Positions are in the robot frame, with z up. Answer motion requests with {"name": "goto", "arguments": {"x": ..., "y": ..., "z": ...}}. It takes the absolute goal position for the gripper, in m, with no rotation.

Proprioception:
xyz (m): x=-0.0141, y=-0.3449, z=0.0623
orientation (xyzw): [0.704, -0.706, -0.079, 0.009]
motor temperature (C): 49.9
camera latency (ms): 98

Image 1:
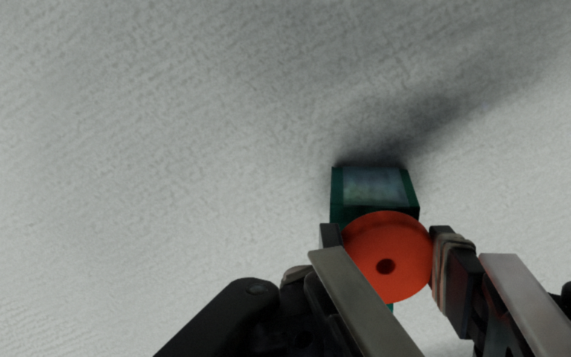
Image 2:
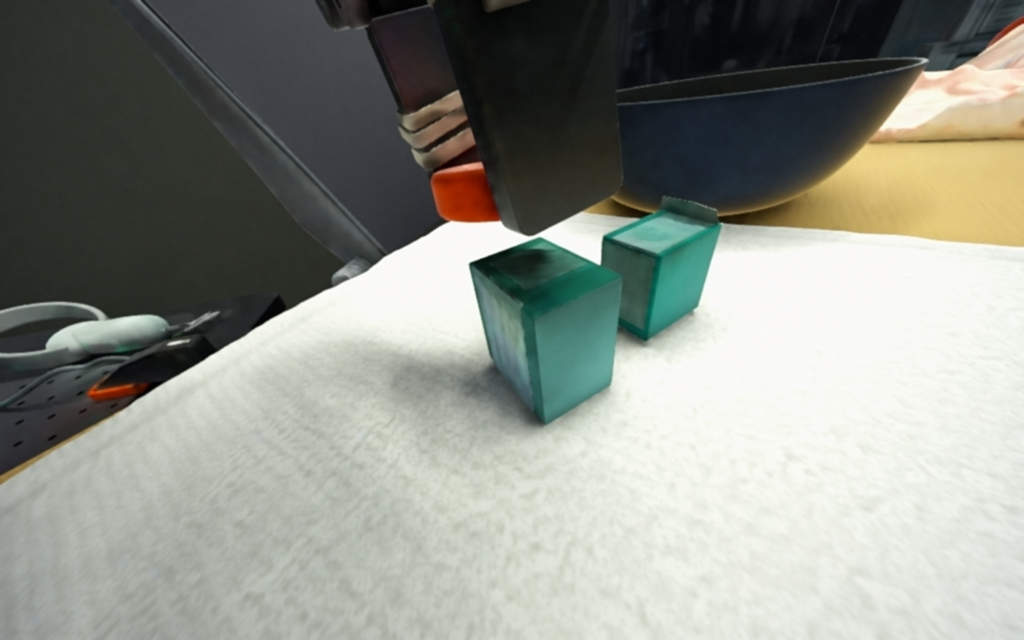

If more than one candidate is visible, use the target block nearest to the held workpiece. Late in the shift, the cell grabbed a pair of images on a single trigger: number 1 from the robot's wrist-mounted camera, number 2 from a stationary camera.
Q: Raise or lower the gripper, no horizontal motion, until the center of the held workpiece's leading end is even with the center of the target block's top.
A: {"name": "goto", "arguments": {"x": -0.0141, "y": -0.3449, "z": 0.0462}}
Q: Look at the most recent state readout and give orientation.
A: [0.704, -0.706, -0.079, 0.009]
